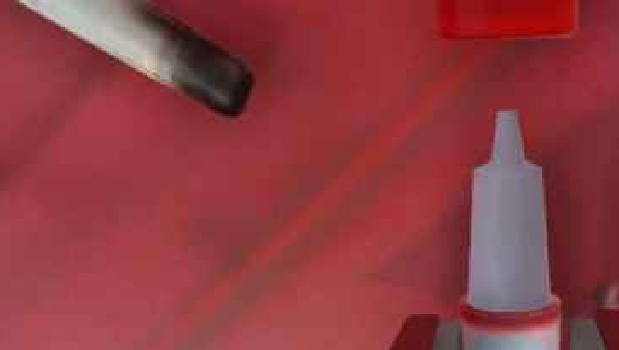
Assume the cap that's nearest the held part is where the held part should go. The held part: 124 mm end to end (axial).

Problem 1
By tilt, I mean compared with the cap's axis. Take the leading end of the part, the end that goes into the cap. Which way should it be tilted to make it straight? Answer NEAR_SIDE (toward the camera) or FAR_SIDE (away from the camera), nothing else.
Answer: NEAR_SIDE
